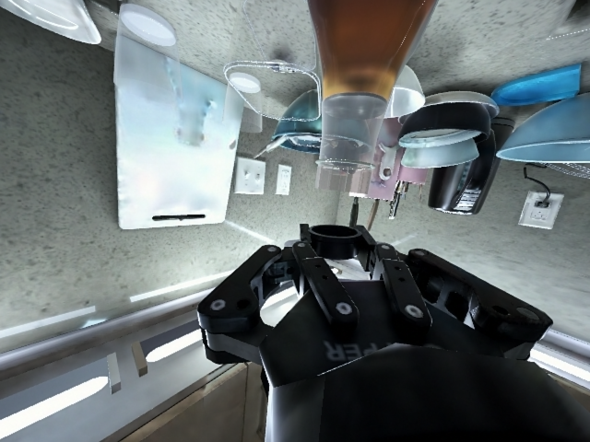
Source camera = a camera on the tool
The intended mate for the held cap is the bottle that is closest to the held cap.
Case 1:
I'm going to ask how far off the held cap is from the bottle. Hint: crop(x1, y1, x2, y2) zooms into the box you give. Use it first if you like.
crop(290, 160, 390, 260)
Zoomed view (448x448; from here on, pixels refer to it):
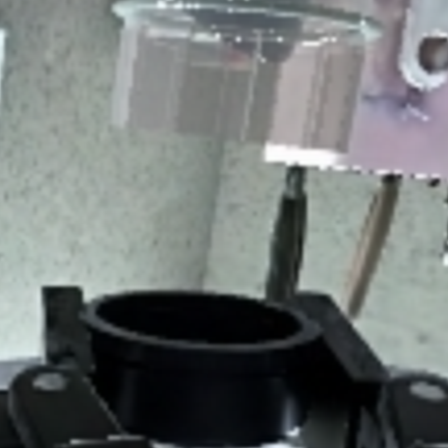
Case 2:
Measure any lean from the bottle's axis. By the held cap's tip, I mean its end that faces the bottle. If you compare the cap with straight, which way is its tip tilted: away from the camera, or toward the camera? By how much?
Toward the camera, 2 degrees
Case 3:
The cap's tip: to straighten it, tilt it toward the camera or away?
Away, by 2°.
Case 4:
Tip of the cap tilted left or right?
Left
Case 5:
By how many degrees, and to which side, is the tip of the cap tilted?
5° to the left
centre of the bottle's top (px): (227, 138)
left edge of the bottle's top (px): (112, 125)
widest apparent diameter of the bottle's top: 238 px
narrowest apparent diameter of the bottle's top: 3 px
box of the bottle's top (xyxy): [112, 125, 348, 153]
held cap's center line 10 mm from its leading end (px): (193, 370)
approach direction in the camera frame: [0.11, -0.98, -0.19]
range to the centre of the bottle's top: 13.9 cm
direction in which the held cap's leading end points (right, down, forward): [0.02, -0.98, -0.21]
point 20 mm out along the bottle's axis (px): (207, 267)
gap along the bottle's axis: 31 mm
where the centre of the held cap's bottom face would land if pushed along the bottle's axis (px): (225, 137)
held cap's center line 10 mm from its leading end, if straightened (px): (188, 370)
